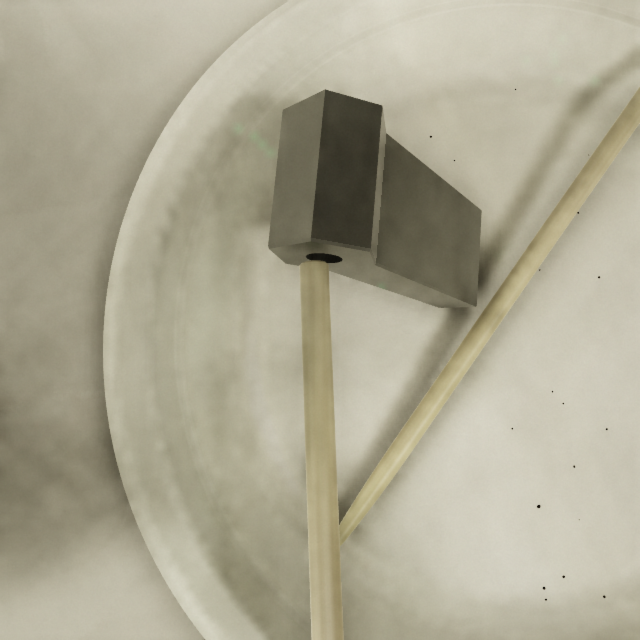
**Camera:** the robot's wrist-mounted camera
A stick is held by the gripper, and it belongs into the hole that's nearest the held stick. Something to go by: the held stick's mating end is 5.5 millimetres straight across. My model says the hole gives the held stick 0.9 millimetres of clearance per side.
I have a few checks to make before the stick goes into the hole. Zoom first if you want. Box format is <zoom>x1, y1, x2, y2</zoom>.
<zoom>220, 190, 440, 410</zoom>
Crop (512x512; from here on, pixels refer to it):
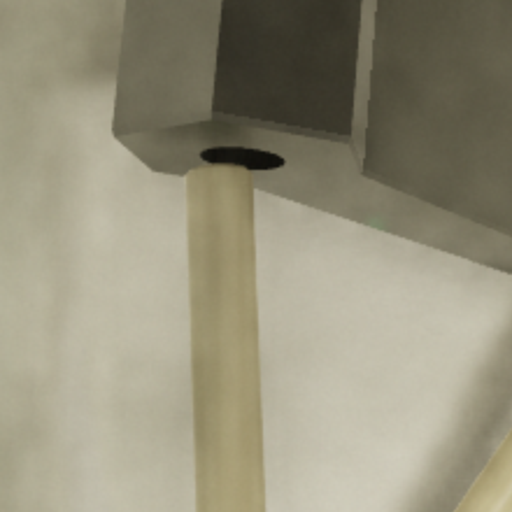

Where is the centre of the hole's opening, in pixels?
x=242, y=158

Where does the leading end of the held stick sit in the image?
x=218, y=170

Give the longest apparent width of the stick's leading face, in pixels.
68 px

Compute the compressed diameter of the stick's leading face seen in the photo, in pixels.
16 px

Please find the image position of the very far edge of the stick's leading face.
x=218, y=178

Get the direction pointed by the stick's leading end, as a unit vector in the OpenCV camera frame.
[-0.04, -0.99, 0.11]

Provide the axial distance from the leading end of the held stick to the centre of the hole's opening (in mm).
2.4 mm

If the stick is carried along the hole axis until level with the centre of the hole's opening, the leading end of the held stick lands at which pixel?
x=221, y=141

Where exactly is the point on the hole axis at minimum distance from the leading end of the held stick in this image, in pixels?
x=239, y=185

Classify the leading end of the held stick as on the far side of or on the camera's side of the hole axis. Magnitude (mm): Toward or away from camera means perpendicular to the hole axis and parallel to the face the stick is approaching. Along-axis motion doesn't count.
camera's side, 4.9 mm

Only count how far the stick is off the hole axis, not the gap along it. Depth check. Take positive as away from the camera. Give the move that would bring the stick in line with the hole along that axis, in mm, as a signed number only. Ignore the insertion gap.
+4.9

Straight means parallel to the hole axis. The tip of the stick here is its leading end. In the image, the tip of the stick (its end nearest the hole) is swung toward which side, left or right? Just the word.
left
